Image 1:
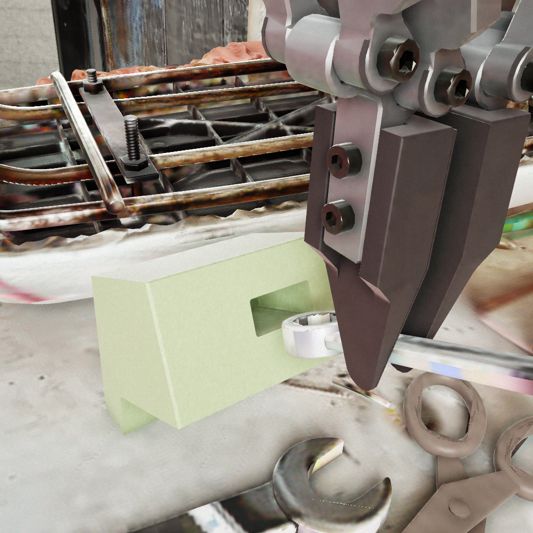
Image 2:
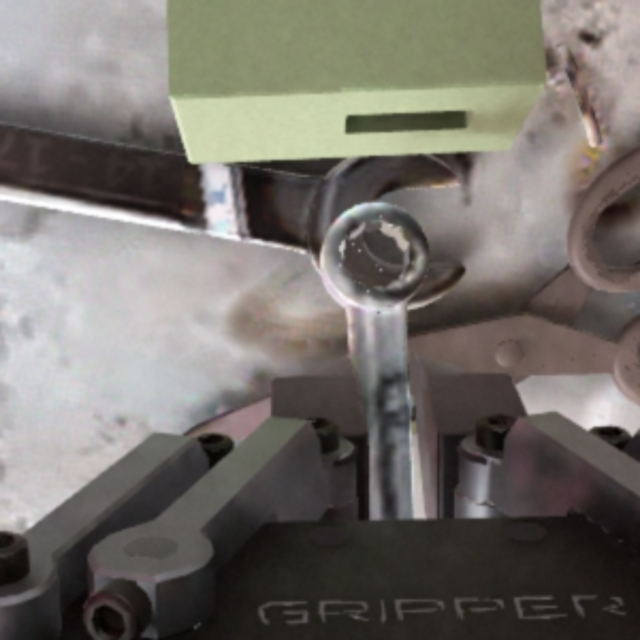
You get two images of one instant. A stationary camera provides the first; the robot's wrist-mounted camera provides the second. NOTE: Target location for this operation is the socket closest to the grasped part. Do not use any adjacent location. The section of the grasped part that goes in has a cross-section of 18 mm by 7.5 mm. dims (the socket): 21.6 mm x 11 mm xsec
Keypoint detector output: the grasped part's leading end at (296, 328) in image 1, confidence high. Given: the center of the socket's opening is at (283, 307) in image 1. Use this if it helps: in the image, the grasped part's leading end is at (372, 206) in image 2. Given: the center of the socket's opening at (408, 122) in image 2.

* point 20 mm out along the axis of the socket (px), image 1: (329, 314)
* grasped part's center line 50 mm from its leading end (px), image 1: (460, 358)
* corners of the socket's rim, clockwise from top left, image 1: (249, 299), (308, 279), (314, 315), (256, 337)
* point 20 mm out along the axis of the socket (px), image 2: (416, 236)
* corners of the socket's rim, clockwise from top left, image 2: (346, 115), (475, 109), (467, 128), (344, 134)
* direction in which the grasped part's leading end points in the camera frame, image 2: [-0.05, -0.97, 0.24]
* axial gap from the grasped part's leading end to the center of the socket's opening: 13.9 mm
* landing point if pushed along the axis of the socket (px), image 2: (367, 128)
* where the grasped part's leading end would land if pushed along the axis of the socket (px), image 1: (265, 322)

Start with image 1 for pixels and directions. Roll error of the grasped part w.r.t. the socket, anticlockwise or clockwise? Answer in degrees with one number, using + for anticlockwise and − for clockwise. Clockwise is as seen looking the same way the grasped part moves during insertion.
-3

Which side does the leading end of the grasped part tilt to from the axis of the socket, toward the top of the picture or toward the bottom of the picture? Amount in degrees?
0°

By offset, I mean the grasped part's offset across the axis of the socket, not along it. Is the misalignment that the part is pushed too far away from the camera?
No

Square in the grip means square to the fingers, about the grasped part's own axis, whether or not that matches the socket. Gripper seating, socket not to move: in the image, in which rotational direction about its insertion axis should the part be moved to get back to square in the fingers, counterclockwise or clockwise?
Counterclockwise

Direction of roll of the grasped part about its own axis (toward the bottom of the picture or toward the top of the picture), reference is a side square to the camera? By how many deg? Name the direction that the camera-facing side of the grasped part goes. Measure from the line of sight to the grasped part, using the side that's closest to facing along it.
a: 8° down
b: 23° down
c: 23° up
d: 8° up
b

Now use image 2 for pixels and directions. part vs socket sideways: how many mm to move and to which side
7.0 mm, right

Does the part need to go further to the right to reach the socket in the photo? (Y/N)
Y
